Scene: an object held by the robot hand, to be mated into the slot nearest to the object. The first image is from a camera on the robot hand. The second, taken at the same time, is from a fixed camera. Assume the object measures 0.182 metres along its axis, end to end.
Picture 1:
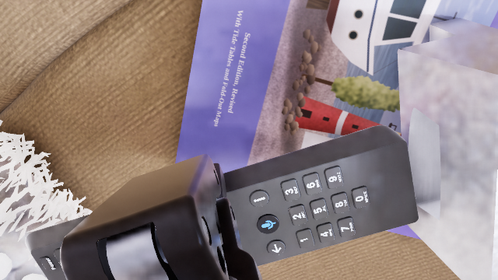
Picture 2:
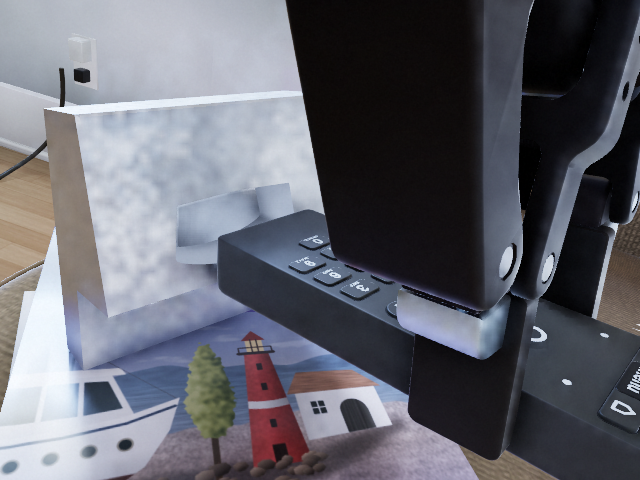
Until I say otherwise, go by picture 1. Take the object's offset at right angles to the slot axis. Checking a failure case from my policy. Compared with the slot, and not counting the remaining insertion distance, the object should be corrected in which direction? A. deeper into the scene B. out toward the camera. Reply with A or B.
B

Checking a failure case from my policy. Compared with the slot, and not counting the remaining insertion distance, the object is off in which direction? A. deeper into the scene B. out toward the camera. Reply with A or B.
A

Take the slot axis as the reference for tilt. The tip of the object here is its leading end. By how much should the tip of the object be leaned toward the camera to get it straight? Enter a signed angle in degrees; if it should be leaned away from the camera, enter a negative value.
-8°

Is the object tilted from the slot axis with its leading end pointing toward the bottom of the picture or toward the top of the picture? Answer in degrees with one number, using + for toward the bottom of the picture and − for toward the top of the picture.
-2

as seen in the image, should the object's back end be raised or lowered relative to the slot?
it should be raised.
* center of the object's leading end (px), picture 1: (404, 170)
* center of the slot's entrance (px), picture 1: (423, 164)
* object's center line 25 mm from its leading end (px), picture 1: (352, 186)
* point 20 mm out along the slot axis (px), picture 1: (380, 175)
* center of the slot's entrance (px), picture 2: (239, 225)
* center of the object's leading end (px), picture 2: (263, 249)
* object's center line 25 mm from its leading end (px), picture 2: (315, 273)
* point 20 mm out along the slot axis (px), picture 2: (275, 238)
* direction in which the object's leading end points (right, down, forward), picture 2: [-0.74, -0.30, 0.60]
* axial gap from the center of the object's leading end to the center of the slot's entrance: 3.6 mm
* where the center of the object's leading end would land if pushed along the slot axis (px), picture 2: (257, 246)
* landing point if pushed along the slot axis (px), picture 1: (412, 168)

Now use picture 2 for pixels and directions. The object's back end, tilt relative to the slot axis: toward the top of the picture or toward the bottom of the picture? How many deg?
2° down

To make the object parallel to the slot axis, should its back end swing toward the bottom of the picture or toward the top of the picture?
up
